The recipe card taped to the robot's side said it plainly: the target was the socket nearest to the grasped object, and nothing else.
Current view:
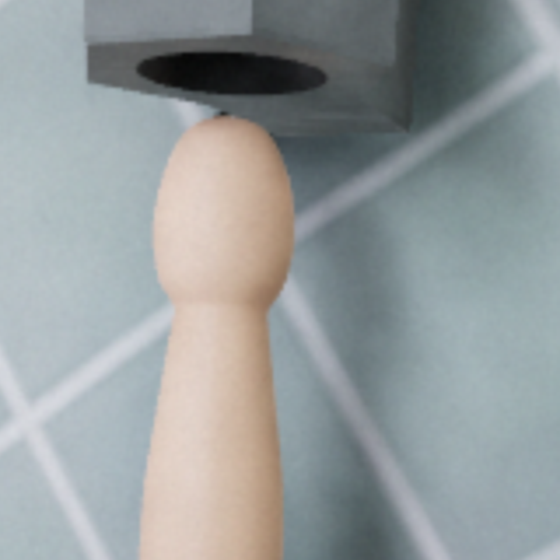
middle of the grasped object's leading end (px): (228, 119)
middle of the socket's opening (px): (232, 74)
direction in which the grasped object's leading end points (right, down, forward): [0.04, -0.99, -0.14]
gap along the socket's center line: 3.5 mm
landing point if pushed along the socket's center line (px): (230, 81)
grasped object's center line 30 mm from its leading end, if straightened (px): (216, 429)
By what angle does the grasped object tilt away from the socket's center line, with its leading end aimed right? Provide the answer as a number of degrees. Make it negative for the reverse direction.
0.0
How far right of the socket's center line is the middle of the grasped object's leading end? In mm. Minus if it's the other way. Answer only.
-0.1
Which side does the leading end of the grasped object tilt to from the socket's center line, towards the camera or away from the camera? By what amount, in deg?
towards, 0.5 degrees
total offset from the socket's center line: 3.0 mm
